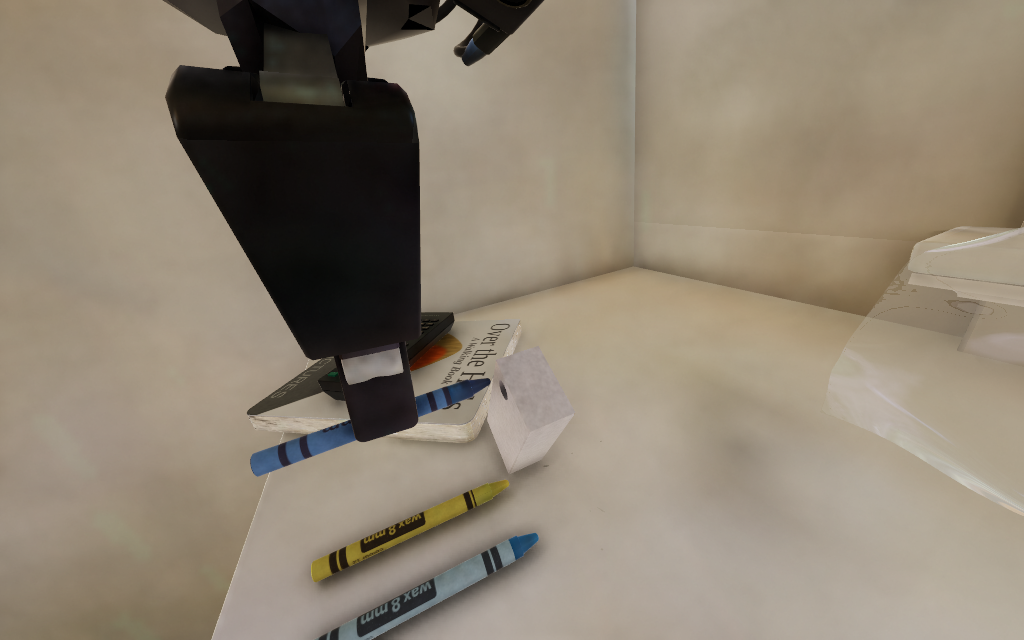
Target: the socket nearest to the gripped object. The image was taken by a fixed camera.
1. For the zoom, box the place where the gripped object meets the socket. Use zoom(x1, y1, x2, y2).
zoom(440, 320, 540, 420)
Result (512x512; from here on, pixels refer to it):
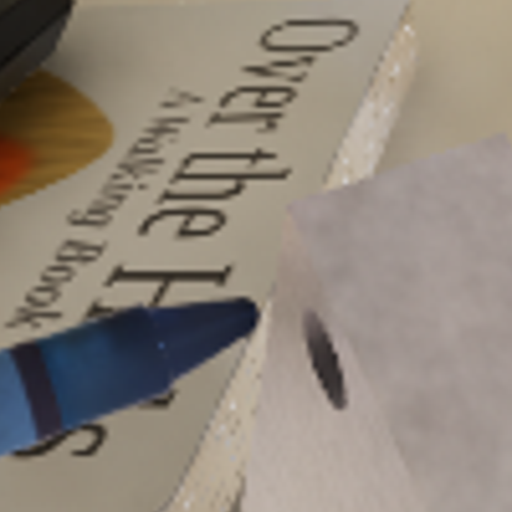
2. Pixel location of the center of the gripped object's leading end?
(258, 310)
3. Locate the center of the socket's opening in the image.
(324, 359)
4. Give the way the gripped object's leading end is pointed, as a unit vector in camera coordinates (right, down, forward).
[0.90, -0.27, 0.34]
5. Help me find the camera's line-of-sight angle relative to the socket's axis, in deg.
76 degrees
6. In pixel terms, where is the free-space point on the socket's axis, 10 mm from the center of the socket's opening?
(211, 400)
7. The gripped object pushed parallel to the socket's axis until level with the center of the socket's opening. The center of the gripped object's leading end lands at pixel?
(299, 296)
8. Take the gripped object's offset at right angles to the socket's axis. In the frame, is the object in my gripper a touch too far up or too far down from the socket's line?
up
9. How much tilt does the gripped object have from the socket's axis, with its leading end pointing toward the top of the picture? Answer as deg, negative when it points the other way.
1
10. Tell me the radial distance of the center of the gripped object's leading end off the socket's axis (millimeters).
6 mm
